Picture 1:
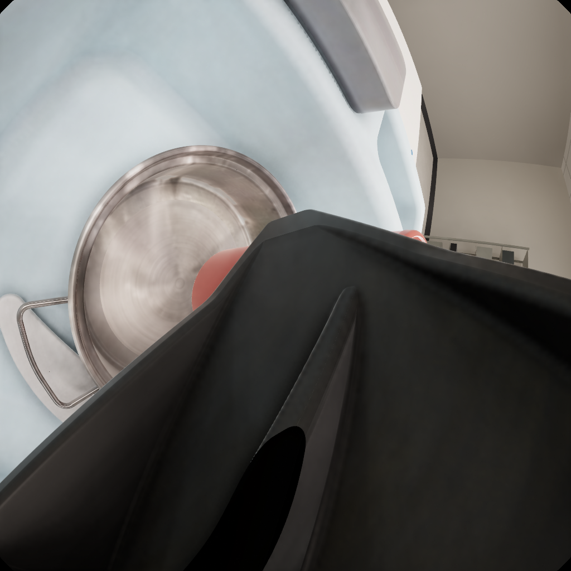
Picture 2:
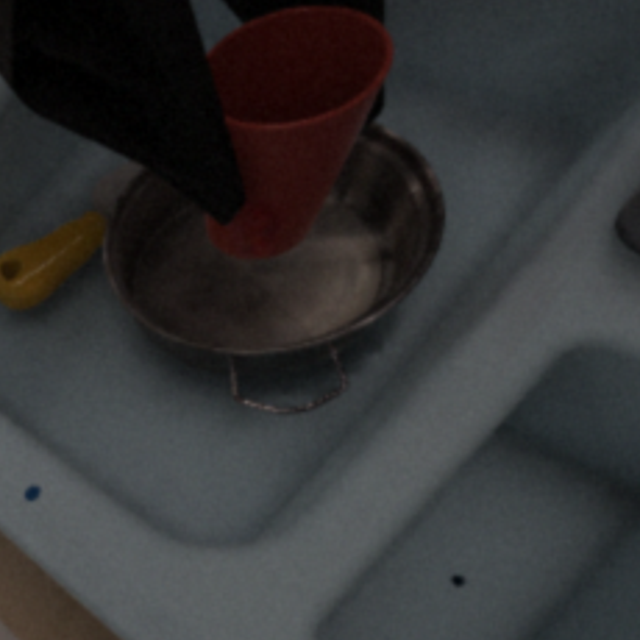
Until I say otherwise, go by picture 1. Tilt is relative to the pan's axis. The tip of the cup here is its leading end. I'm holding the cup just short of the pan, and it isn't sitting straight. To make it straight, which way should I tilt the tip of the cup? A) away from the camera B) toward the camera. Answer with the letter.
B

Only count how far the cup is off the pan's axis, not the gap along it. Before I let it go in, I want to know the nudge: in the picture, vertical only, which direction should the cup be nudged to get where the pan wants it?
Down

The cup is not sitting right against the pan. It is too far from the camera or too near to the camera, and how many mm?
Too far from the camera, by 1 mm.
